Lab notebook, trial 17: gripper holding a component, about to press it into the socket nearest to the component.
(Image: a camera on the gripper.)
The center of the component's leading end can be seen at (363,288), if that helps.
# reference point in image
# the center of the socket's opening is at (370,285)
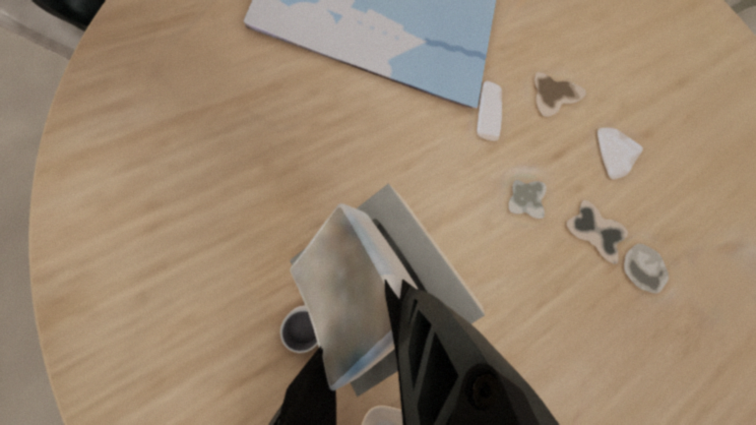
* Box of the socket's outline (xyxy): [312, 215, 441, 362]
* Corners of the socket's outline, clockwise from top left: (312,265), (377,215), (441,311), (363,362)
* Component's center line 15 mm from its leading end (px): (343,289)
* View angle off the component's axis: 37.4°
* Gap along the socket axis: 23.5 mm
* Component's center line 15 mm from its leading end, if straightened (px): (351,291)
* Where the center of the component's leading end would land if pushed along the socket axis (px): (378,285)
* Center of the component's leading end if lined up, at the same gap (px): (354,288)
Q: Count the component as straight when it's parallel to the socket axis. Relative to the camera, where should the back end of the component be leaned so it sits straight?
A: Toward the camera
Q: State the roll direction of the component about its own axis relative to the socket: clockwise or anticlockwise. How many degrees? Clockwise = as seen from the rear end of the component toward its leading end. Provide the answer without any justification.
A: Anticlockwise, 3.4°
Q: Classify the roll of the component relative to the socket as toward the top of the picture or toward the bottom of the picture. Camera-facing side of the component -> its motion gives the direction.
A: Up
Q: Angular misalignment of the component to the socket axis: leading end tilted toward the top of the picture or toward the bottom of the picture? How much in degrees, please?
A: Down, 5.1°
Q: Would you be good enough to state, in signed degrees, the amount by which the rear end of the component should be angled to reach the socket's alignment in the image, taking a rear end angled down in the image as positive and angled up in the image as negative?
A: +5.1°
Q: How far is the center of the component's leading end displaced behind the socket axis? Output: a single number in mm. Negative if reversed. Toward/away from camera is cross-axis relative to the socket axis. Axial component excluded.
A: -4.9
